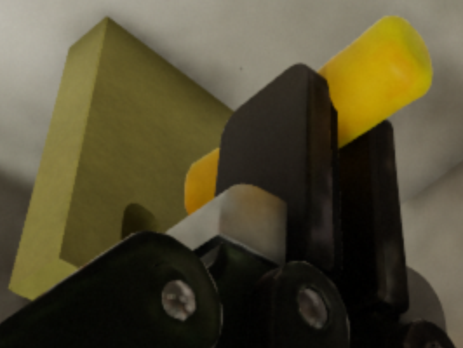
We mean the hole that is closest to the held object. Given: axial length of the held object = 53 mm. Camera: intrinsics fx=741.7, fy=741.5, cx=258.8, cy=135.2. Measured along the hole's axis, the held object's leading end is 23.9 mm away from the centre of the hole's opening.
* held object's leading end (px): (197, 203)
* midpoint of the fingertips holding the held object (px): (309, 116)
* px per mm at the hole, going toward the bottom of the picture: 4.6
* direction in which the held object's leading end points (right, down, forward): [-0.67, 0.50, 0.55]
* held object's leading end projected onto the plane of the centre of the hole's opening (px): (115, 253)

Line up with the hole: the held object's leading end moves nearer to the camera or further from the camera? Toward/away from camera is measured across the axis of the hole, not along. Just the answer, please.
further

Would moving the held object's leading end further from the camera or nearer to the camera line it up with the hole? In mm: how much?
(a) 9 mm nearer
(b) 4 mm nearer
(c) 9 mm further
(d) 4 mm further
c

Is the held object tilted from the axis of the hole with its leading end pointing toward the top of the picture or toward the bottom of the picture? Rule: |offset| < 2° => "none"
down

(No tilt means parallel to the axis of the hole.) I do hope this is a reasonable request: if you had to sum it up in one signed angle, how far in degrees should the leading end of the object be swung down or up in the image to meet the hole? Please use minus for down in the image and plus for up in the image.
+3°

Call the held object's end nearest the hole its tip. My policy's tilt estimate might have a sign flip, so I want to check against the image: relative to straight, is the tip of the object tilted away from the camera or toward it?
The tip is tilted away from the camera.

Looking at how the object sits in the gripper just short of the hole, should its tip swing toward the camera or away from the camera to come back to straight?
Its tip should swing 5° toward the camera.
